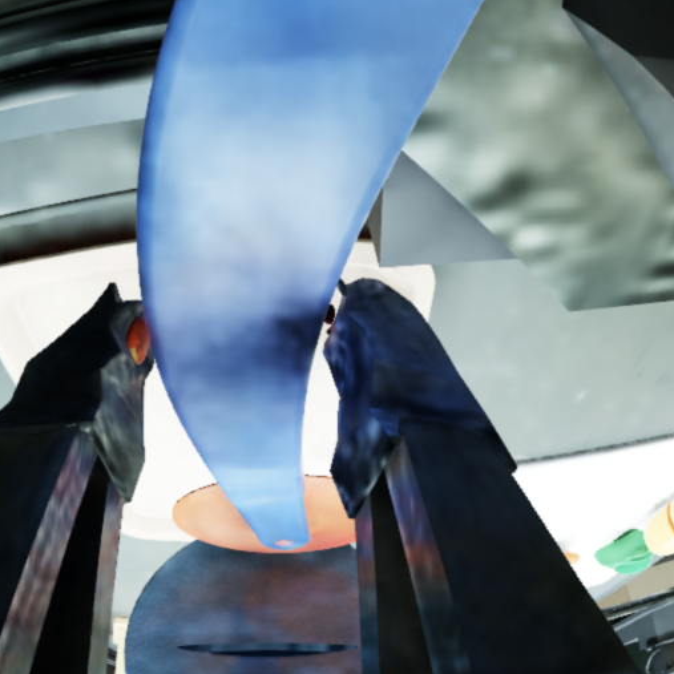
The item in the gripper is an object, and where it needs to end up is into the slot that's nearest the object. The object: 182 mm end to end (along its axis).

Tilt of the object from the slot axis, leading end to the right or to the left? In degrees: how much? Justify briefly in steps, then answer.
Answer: Leading end at (282, 552)
50 mm back along its center line: (286, 489)
If it were straight, that would be at (285, 483)
The difference has a component of 0.9 px to the right
At about 4.24 px/mm, that's 0.9 / 4.24 = 0.2 mm
Its tail end leans asin(0.2 / 50) = 0° that way
=> 0°
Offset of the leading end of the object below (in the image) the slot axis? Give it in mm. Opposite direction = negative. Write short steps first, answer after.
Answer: Leading end at (282, 552), slot at (267, 649)
Gap along the axis ≈ 2.1 mm
Pushed straight in, it lands at (281, 554)
Its miss has a component of 95.5 px toward the top of the picture
Scale that way ≈ 3.04 px/mm
Offset = 95.5 / 3.04 = 31.4 mm
=> -31.4
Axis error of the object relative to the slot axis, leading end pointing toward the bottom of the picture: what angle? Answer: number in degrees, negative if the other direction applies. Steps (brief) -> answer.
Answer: Leading end at (282, 552)
50 mm back along its center line: (286, 489)
If it were straight, that would be at (285, 483)
The difference has a component of 6.0 px toward the bottom of the picture
At about 3.76 px/mm, that's 6.0 / 3.76 = 1.6 mm
Its tail end leans asin(1.6 / 50) = 2° that way, so its leading end points toward the top of the picture
=> -2
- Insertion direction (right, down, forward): [0.03, 0.69, 0.72]
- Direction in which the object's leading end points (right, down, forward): [0.03, 0.67, 0.75]
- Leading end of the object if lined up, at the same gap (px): (267, 648)
